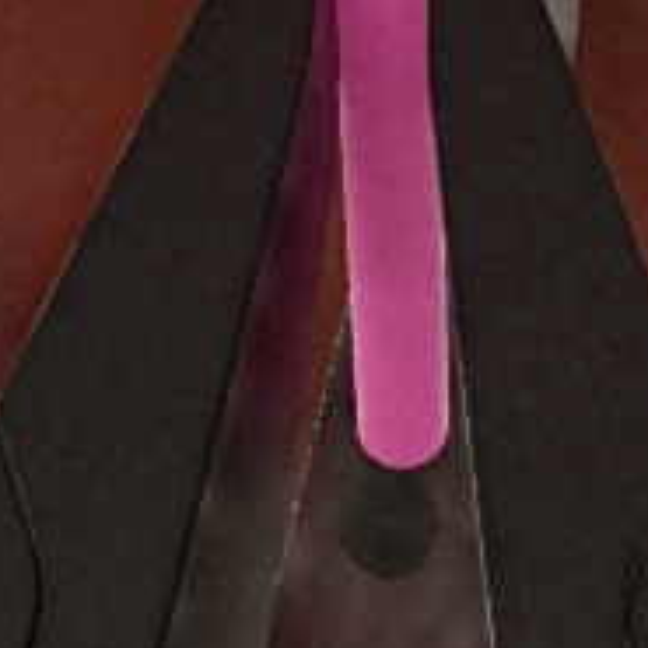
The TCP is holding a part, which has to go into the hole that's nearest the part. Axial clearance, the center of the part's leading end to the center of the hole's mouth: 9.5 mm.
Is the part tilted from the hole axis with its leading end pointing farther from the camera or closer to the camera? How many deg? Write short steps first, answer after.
Leading end at [403, 424]
30 mm back along its center line: [391, 127]
If it were straight, that would be at [461, 190]
The difference has a component of 47.0 px farther from the camera
At about 12.39 px/mm, that's 47.0 / 12.39 = 3.8 mm
Its back end leans asin(3.8 / 30) = 7° that way, so its leading end points closer to the camera
=> 7° closer
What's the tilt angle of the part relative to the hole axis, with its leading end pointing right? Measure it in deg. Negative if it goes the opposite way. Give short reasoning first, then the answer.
Leading end at [403, 424]
30 mm back along its center line: [391, 127]
If it were straight, that would be at [461, 190]
The difference has a component of 85.1 px left
At about 14.47 px/mm, that's 85.1 / 14.47 = 5.9 mm
Its back end leans asin(5.9 / 30) = 11° that way, so its leading end points right
=> +11
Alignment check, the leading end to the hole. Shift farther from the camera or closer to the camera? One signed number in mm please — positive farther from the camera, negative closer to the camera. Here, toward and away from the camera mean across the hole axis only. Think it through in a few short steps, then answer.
Leading end at [403, 424], hole at [387, 520]
Gap along the axis ≈ 9.5 mm
Pushed straight in, it lands at [388, 484]
Its miss has a component of 34.1 px farther from the camera
Scale that way ≈ 13.11 px/mm
Offset = 34.1 / 13.11 = 2.6 mm
=> -2.6
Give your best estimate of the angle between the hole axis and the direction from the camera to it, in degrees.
25
